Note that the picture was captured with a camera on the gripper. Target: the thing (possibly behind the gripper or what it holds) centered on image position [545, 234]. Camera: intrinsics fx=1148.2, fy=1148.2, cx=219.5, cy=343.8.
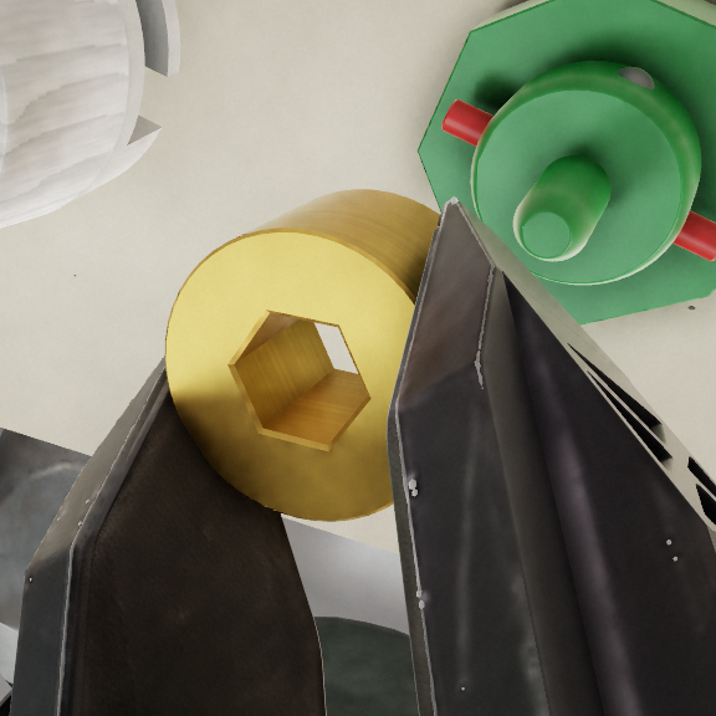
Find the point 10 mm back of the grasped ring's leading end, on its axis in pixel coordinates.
(329, 355)
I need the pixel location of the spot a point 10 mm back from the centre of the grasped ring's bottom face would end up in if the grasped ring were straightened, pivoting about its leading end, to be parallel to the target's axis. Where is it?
(331, 367)
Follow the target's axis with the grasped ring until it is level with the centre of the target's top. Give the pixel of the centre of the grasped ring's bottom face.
(464, 210)
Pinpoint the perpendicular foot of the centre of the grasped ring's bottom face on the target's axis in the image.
(468, 356)
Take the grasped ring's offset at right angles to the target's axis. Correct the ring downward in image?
Yes
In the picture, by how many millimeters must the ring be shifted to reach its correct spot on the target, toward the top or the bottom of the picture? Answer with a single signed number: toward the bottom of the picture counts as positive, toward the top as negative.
+1 mm
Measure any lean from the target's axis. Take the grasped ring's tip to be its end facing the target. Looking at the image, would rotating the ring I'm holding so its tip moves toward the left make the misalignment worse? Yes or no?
No
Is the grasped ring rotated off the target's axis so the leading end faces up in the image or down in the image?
down
